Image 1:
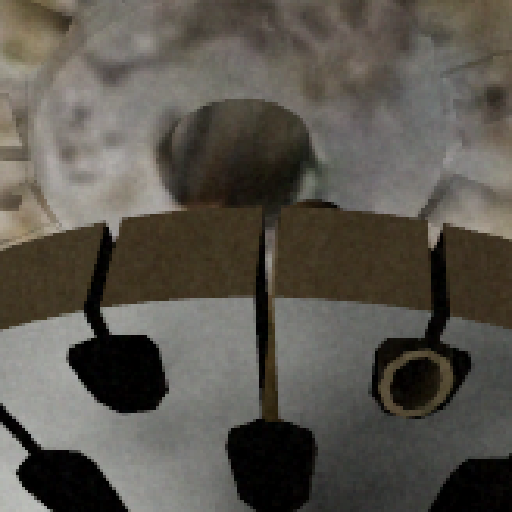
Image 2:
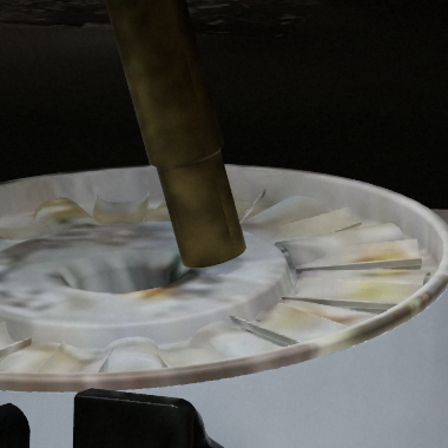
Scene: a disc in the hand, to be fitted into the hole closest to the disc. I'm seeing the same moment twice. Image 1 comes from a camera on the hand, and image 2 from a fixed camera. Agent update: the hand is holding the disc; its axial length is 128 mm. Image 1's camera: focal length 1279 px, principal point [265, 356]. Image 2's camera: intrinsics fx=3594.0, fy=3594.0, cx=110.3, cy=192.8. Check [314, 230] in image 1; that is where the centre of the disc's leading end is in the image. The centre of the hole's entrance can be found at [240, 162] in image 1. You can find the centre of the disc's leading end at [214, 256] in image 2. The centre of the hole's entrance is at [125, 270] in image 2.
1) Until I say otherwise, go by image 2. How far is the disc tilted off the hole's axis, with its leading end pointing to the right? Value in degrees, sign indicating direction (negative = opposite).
+11
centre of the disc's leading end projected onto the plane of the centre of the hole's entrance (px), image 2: [215, 266]
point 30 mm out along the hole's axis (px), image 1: [248, 310]

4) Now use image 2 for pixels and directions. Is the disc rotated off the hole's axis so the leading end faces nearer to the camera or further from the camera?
nearer

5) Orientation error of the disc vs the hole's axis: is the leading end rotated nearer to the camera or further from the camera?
nearer
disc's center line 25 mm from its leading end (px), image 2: [182, 138]
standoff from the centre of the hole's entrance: 2.2 mm
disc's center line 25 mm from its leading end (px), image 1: [308, 332]

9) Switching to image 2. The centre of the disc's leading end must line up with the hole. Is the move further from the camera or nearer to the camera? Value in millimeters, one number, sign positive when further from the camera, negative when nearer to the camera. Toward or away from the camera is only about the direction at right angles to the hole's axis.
+1.5
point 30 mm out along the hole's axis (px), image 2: [114, 126]
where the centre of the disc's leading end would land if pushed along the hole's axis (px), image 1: [313, 220]

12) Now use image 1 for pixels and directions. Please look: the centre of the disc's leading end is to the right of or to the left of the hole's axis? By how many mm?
10.8 mm right
